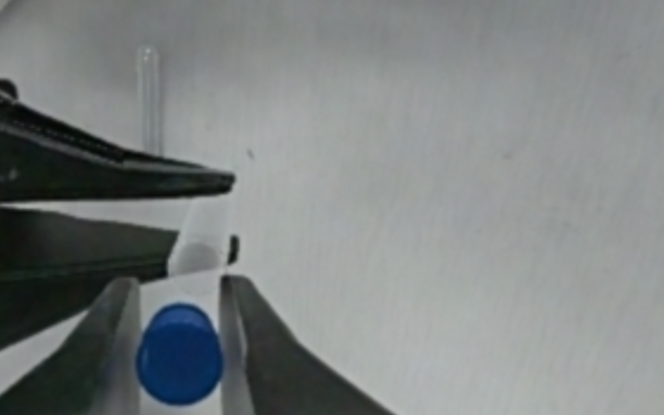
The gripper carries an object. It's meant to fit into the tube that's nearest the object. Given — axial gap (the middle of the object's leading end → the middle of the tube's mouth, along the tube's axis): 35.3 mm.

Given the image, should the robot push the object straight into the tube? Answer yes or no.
No. Swing the object's tail end 3.3 degrees left and 4.9 degrees farther from the camera, pivoting on its leading end. Move the object 0.9 mm closer to the camera. Then push it straight in.
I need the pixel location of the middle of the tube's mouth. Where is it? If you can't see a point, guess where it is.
(197,267)
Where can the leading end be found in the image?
(181,332)
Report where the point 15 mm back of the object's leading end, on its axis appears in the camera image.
(179,361)
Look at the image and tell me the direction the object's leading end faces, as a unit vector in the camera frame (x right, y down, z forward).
[0.01, -0.20, 0.98]
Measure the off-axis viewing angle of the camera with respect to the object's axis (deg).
16.5 degrees
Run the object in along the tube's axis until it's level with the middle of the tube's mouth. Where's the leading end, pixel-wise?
(196,272)
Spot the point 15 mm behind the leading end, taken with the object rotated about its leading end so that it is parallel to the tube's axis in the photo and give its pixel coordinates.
(171,367)
